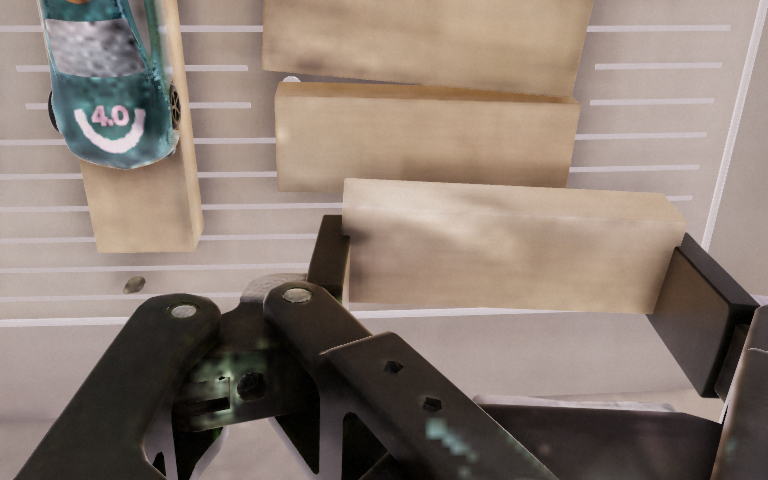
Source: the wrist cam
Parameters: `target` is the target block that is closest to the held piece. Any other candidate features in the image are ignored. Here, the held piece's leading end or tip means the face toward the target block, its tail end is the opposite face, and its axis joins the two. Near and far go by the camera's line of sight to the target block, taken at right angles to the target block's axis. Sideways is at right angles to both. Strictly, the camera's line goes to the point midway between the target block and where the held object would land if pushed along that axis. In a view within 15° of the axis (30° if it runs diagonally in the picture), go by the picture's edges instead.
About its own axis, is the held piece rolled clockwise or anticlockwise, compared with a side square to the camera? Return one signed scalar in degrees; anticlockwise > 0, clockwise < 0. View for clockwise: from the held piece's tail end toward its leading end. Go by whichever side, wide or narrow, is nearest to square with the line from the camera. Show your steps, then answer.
Across its leading end, its midline runs from (342, 224) to (649, 238)
Square to the camera, that would run from (354, 279) to (653, 179)
So it's rolled about 25° clockwise
=> -25

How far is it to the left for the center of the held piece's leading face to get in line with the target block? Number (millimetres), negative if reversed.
9.0

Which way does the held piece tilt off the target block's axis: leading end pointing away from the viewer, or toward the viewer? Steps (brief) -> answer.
If it were straight, the held piece would be seen about 29° from end-on
It's seen about 32° from end-on
Its tail end leans 32 - 29 = 3° away from the viewer, so its leading end points toward the viewer
=> toward

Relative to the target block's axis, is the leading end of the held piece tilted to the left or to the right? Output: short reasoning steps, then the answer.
Leading end at (498, 231)
10 mm back along its center line: (505, 253)
If it were straight, that would be at (506, 250)
The difference has a component of 2.2 px to the left
At about 4.41 px/mm, that's 2.2 / 4.41 = 0.5 mm
Its tail end leans asin(0.5 / 10) = 3° that way, so its leading end points to the right
=> right

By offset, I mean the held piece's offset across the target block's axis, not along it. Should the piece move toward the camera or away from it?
toward

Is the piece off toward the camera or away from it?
away
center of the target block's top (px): (426, 151)
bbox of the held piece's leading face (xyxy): [341, 176, 663, 280]
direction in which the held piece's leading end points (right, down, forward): [-0.02, -0.51, 0.86]
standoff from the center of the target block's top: 15.2 mm
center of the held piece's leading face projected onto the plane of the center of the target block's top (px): (486, 206)
